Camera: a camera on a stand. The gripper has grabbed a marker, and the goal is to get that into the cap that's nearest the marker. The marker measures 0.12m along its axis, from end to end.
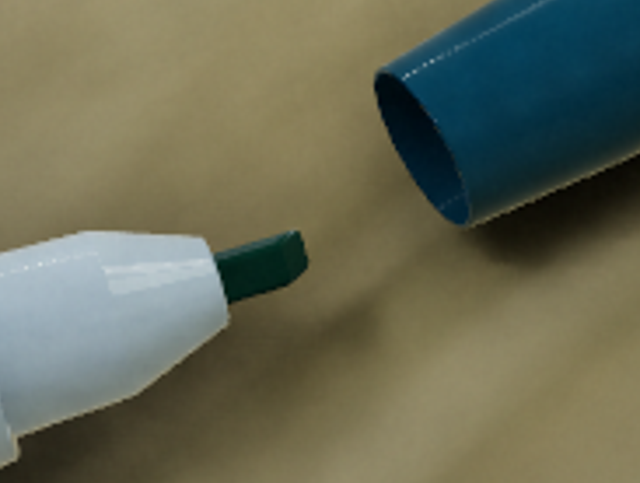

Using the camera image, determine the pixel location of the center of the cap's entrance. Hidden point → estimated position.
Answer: (420, 148)

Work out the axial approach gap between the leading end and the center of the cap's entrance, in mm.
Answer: 11.9

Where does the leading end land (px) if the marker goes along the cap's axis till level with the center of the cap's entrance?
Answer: (445, 178)

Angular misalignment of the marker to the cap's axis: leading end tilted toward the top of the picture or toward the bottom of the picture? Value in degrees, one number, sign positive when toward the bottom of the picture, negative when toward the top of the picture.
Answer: 10

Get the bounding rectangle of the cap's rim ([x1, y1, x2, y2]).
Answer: [375, 72, 468, 224]

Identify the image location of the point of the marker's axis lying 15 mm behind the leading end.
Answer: (116, 307)

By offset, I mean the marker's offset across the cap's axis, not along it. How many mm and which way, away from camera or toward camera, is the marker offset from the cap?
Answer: 2.1 mm toward the camera.

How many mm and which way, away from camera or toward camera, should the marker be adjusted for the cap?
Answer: 2.1 mm away from the camera.

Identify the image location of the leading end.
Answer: (309, 249)

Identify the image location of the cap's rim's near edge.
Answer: (440, 136)
